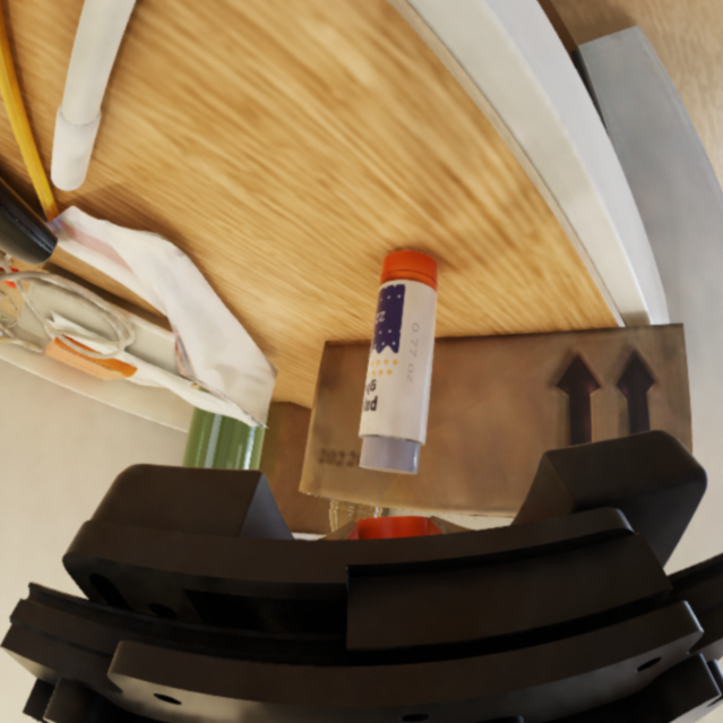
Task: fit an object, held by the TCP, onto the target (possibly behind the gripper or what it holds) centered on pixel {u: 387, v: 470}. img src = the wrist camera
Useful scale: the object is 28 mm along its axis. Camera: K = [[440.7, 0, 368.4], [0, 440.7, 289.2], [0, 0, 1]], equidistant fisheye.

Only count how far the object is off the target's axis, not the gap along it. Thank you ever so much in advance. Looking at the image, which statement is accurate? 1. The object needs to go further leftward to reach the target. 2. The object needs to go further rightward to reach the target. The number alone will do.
1

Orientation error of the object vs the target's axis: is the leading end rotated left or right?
Left

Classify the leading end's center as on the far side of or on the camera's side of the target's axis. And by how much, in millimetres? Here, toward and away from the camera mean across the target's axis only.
Hard to tell from this view: somewhere between 23.0 mm to the camera's side and 3.0 mm to the far side. I'd look again from closer, or from another side.

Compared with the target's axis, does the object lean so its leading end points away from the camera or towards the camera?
Away

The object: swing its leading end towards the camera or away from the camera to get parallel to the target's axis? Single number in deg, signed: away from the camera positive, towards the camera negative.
-8

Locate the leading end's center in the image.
[392, 520]

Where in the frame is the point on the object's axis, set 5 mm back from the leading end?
[393, 533]

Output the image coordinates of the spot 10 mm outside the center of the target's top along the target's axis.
[384, 496]

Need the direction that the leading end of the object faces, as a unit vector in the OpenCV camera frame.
[-0.02, -0.81, 0.58]

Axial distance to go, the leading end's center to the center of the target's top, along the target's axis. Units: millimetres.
18.7 mm

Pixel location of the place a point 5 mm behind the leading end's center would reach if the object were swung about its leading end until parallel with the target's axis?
[390, 532]

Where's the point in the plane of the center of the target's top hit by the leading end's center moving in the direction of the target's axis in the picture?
[399, 471]
